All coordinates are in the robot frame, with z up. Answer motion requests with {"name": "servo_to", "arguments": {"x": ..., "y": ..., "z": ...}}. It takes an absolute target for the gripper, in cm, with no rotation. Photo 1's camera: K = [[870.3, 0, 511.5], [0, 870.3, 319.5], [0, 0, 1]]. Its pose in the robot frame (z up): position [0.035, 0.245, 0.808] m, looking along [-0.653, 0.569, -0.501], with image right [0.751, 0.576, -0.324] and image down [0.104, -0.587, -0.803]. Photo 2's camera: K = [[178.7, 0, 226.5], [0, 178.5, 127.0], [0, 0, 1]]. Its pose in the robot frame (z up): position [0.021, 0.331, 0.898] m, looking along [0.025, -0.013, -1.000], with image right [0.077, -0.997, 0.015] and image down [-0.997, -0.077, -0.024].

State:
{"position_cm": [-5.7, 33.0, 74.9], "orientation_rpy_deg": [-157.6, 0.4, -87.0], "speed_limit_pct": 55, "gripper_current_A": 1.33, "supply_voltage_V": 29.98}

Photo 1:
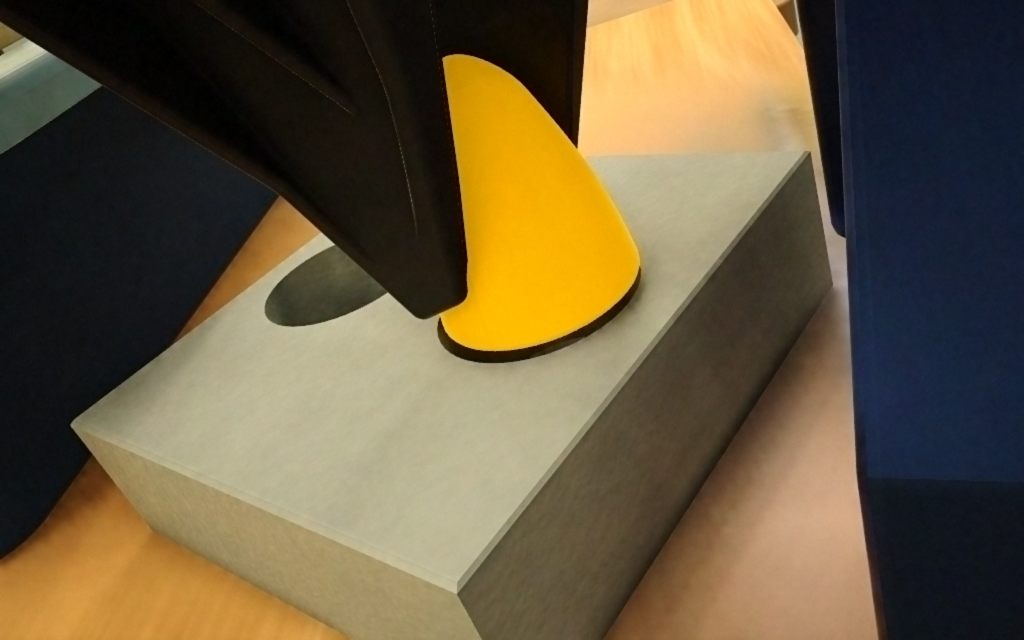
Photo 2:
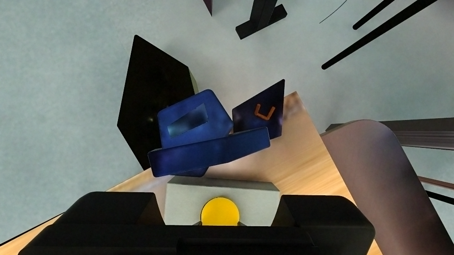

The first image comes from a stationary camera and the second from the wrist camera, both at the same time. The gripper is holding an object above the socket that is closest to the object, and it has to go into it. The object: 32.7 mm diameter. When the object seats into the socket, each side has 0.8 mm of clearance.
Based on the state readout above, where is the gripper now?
[-5.7, 33.0, 74.9]

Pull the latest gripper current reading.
1.33 A
